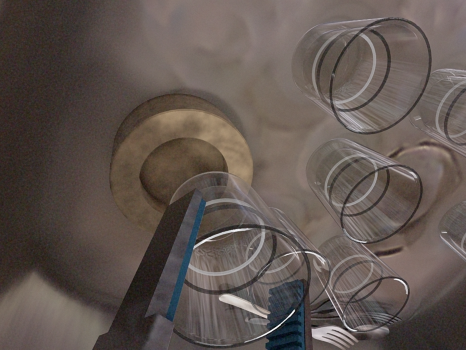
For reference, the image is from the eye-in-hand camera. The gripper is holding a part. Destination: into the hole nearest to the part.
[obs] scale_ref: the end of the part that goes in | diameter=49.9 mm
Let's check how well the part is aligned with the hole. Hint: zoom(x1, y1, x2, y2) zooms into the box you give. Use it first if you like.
zoom(90, 70, 360, 340)
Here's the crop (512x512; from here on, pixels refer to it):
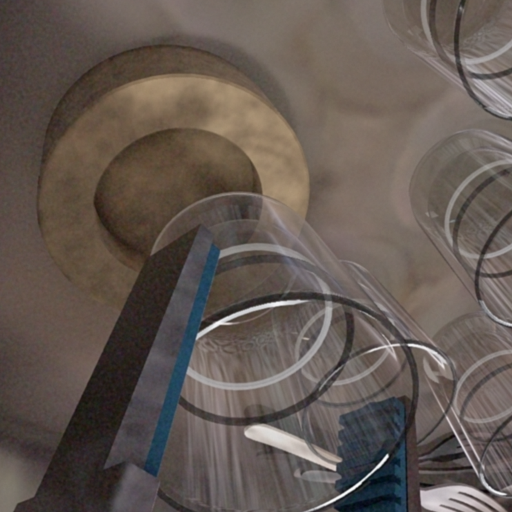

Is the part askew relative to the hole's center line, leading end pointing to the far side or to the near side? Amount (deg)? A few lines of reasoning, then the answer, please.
Leading end at (233, 267)
50 mm back along its center line: (270, 385)
If it were straight, that would be at (281, 394)
The difference has a component of 11.9 px to the near side
At about 3.43 px/mm, that's 11.9 / 3.43 = 3.5 mm
Its rear end leans asin(3.5 / 50) = 4° that way, so its leading end points to the far side
Answer: far side, 4°

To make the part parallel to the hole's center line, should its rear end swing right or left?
right

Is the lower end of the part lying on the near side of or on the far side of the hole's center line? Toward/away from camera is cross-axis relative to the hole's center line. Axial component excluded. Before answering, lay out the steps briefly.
Leading end at (233, 267), hole at (180, 207)
Gap along the axis ≈ 24.6 mm
Pushed straight in, it lands at (216, 224)
Its miss has a component of 28.1 px to the far side
Scale that way ≈ 2.82 px/mm
Offset = 28.1 / 2.82 = 10.0 mm
Answer: far side

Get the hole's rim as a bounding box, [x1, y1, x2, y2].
[92, 127, 262, 278]

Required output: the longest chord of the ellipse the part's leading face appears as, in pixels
169 px

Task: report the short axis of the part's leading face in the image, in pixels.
145 px

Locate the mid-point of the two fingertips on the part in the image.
(289, 339)

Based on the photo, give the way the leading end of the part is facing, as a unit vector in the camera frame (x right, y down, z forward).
[-0.21, -0.40, 0.89]

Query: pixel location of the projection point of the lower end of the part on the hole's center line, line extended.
(193, 249)

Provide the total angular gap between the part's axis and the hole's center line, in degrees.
4°

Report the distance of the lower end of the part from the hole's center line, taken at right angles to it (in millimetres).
13.2 mm
